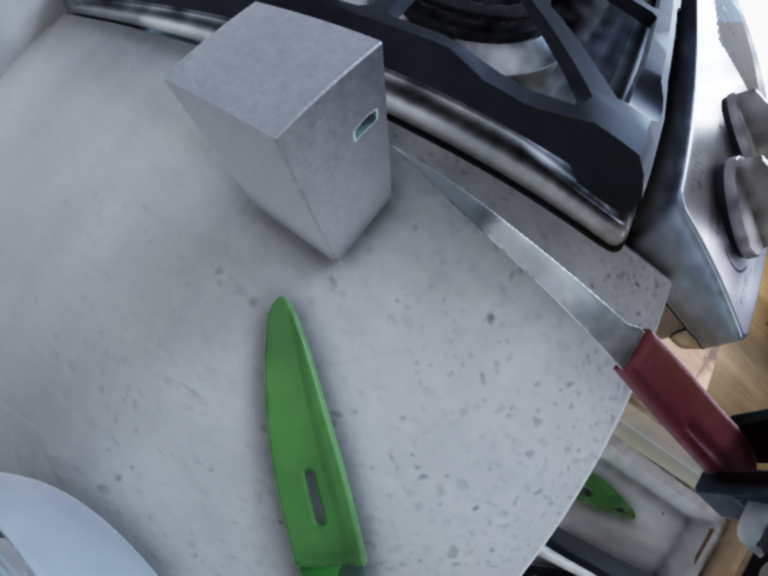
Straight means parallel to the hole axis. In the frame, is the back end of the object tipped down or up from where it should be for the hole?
down
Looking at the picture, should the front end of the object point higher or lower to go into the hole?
lower
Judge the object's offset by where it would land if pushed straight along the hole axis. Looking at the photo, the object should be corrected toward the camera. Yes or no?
No
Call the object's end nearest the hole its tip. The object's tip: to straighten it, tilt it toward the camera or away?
Away, by 3.4°.
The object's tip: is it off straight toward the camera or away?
Toward, by 3.4°.
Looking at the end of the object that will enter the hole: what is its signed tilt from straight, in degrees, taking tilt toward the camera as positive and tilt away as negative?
3.4°
